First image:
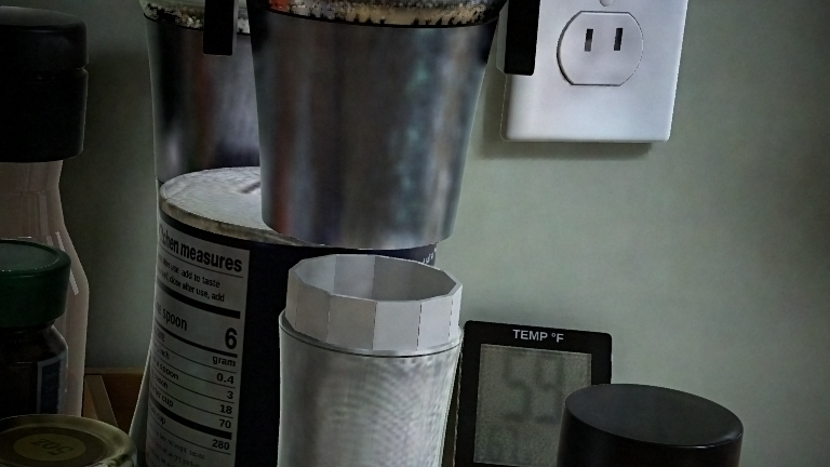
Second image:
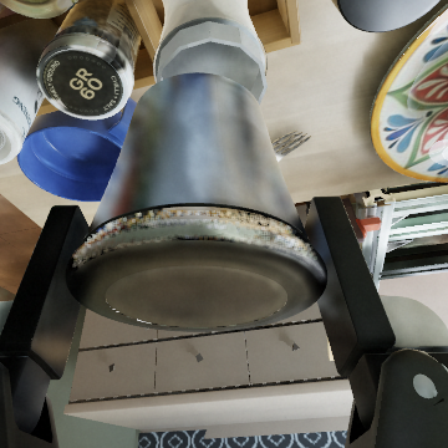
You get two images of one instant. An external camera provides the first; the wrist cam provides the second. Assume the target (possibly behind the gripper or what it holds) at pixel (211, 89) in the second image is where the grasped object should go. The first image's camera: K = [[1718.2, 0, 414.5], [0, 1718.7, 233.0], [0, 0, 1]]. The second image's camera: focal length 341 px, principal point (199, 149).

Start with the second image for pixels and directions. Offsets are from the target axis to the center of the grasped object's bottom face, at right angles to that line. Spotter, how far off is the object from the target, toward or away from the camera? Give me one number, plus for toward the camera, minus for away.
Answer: -5.1 mm

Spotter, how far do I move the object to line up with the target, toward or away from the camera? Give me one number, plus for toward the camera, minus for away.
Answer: +5.1 mm

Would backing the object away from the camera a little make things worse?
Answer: Yes

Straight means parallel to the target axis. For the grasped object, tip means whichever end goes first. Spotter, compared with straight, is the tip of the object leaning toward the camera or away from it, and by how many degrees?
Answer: Toward the camera, 2°

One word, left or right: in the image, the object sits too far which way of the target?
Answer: left

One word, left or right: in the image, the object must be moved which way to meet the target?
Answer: right
